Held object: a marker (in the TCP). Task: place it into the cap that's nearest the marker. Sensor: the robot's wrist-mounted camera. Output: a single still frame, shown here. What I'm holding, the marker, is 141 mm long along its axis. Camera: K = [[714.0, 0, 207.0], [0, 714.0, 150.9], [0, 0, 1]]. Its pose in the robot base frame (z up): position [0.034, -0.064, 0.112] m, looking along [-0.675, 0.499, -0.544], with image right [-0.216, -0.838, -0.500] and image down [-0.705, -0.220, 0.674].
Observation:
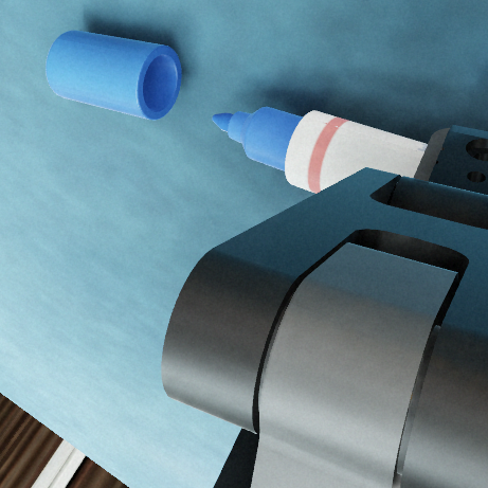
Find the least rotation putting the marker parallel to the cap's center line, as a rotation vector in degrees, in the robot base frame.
[4, 0, 3]

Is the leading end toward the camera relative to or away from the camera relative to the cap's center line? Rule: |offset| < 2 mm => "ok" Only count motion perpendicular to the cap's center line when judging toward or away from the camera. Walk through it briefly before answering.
Leading end at (213, 117), cap at (160, 83)
Gap along the axis ≈ 13.0 mm
Pushed straight in, it lands at (170, 107)
Its miss has a component of 15.0 px away from the camera
Scale that way ≈ 2.21 px/mm
Offset = 15.0 / 2.21 = 6.8 mm
=> Away

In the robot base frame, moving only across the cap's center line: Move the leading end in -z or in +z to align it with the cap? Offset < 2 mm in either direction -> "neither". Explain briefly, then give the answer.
Move down in the image ≈ -5.5 mm, along [-0.68, 0.00, 0.73]
Move away from the camera ≈ -6.8 mm, along [-0.73, 0.00, -0.68]
z: -5.5 × 0.73 + -6.8 × -0.68 = 0.6 mm
=> neither

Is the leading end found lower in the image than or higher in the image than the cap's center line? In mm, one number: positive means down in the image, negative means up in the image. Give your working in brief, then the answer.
Leading end at (213, 117), cap at (160, 83)
Gap along the axis ≈ 13.0 mm
Pushed straight in, it lands at (170, 107)
Its miss has a component of 21.6 px down in the image
Scale that way ≈ 3.95 px/mm
Offset = 21.6 / 3.95 = 5.5 mm
=> 5.5

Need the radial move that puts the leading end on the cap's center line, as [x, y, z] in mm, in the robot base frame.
[8.7, 0.0, 0.6]

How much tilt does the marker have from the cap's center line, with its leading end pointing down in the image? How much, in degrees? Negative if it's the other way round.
-5

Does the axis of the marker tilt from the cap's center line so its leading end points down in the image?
No

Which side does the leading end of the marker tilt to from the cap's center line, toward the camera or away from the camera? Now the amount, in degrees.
1 deg away

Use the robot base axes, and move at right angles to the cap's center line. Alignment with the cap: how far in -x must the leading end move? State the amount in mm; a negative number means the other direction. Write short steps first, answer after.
Move down in the image ≈ -5.5 mm, along [-0.68, 0.00, 0.73]
Move away from the camera ≈ -6.8 mm, along [-0.73, 0.00, -0.68]
x: -5.5 × -0.68 + -6.8 × -0.73 = 8.7 mm
=> -8.7

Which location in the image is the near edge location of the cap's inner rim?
(144, 79)

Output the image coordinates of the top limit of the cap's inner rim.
(166, 55)

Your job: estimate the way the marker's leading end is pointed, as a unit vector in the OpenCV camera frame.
[-0.81, -0.30, 0.50]

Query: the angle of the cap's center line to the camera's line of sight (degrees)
55

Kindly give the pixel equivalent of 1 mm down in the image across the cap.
4.0
